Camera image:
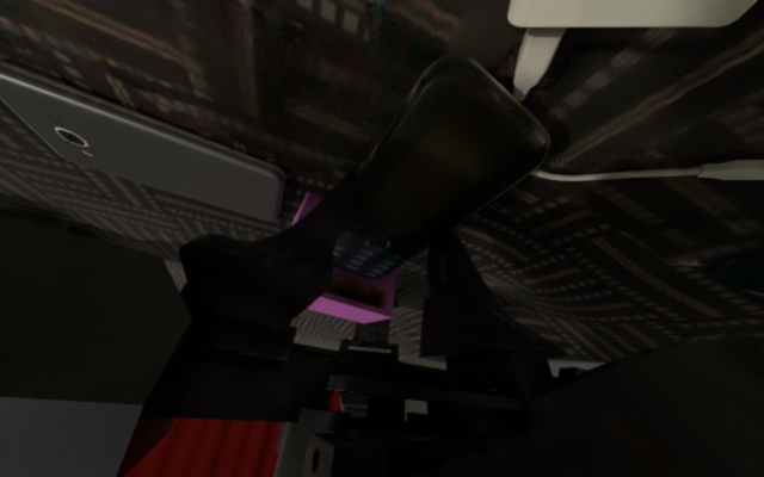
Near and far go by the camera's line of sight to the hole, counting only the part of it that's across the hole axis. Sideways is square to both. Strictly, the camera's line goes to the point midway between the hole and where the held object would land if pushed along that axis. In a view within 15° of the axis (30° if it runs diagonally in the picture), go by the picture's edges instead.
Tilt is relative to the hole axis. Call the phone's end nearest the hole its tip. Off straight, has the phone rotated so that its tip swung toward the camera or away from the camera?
Toward the camera

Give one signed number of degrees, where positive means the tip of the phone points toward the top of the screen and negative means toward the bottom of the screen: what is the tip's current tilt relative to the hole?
-6

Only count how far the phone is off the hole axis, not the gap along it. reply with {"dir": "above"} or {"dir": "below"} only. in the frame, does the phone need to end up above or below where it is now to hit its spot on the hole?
{"dir": "below"}
